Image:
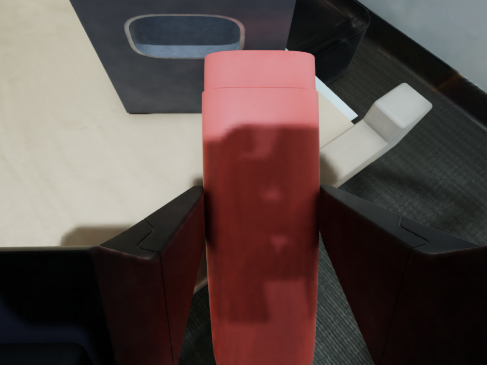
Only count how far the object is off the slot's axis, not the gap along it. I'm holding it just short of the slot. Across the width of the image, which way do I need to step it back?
To the left.
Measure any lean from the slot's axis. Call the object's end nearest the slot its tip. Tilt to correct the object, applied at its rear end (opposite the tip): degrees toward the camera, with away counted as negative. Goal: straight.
20°
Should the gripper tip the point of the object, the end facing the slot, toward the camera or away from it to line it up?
Away from it
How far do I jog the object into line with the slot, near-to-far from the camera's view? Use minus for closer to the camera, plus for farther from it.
+2 mm
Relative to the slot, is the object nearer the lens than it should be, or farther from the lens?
Nearer
